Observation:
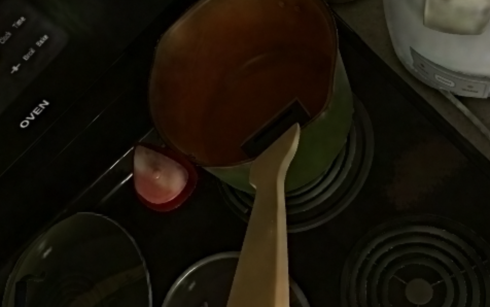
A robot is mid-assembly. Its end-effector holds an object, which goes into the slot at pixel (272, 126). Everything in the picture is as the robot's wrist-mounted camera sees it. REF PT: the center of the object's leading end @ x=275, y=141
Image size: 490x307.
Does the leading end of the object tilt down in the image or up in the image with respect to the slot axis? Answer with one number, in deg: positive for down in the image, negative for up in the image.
-1.2
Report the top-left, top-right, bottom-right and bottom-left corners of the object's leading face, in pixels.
x=256, y=157, x=294, y=123, x=295, y=125, x=258, y=159
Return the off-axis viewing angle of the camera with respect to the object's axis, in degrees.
13.8 degrees
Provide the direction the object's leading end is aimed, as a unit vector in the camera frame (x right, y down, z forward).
[0.05, -0.44, 0.90]
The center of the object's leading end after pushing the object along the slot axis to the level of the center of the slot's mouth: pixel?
x=279, y=125
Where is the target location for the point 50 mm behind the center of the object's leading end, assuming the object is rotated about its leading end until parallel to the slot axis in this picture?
x=272, y=155
